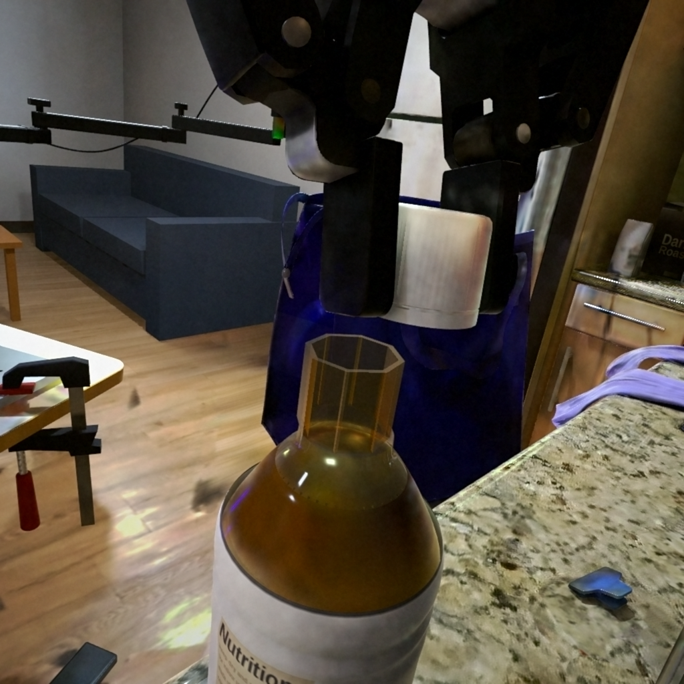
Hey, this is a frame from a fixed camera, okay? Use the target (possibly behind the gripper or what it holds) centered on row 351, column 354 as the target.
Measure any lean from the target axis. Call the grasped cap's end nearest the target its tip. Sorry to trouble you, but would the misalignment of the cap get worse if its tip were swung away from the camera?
No
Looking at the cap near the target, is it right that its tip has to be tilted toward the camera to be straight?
No
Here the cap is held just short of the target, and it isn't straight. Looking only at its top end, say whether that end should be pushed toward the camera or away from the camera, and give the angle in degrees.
Toward the camera, 5.3°
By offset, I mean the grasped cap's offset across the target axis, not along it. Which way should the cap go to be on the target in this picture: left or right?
left
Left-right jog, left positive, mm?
12.9 mm
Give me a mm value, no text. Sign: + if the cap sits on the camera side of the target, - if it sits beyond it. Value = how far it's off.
-3.7
